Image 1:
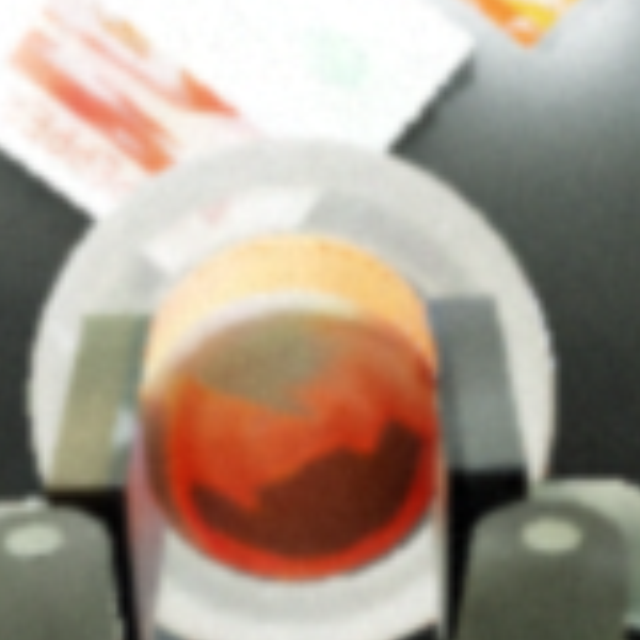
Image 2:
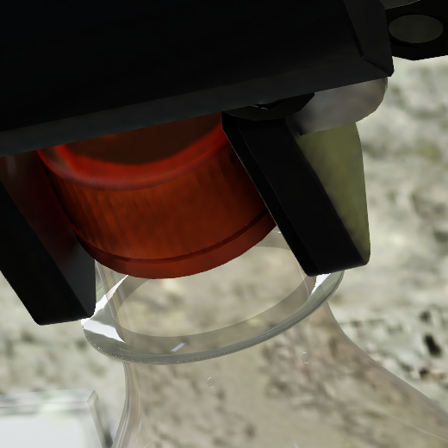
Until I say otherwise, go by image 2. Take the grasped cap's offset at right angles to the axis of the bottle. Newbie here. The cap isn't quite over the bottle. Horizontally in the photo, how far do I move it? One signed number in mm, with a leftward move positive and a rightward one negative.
+0.7 mm
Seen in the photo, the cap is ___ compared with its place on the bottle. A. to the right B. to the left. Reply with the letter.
A
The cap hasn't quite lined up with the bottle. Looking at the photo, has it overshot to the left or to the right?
It has overshot to the right.
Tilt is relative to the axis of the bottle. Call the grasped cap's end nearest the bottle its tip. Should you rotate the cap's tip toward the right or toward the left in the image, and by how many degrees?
Toward the left, 6°
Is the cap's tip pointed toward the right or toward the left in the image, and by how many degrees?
Toward the right, 6°
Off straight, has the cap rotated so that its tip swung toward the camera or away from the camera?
Away from the camera
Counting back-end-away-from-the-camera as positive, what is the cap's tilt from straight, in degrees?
-22 degrees
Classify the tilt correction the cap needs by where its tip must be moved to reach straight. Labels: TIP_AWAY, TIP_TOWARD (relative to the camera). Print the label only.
TIP_TOWARD
